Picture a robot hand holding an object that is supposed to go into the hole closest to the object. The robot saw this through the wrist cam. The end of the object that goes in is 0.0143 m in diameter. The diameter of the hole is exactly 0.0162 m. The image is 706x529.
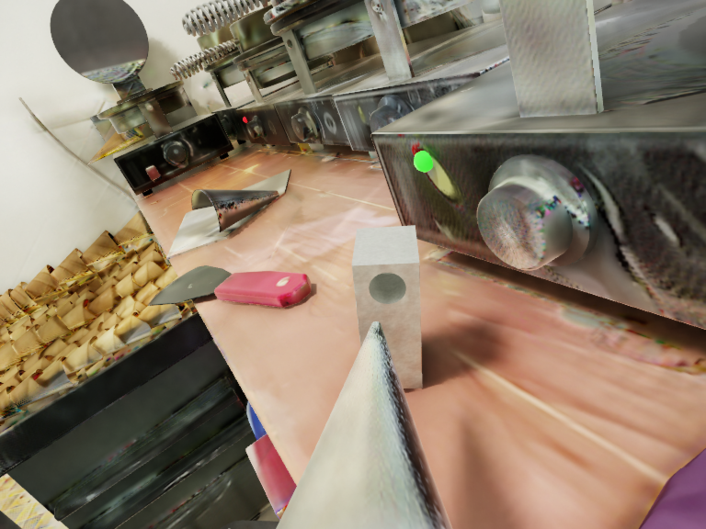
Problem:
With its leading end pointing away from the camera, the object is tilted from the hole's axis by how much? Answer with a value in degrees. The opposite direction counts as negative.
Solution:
1

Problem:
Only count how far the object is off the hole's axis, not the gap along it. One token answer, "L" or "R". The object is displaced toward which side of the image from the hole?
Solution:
L

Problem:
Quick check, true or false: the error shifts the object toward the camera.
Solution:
False

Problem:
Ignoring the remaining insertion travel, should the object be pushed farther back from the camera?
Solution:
No.

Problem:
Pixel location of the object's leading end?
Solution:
(376, 322)

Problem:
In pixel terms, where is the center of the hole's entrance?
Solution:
(387, 288)

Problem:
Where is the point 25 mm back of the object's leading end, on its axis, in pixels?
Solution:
(374, 363)

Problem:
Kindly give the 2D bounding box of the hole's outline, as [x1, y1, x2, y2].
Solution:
[369, 272, 406, 303]

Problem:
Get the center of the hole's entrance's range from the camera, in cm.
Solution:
19.6 cm

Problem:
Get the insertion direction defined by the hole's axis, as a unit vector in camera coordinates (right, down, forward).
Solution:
[0.07, -0.49, 0.87]

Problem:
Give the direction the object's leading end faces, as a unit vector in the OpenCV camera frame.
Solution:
[0.07, -0.48, 0.88]

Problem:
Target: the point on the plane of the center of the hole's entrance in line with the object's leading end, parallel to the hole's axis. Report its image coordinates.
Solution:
(377, 296)

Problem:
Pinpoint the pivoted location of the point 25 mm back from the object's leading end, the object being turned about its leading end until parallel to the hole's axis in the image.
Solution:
(374, 364)
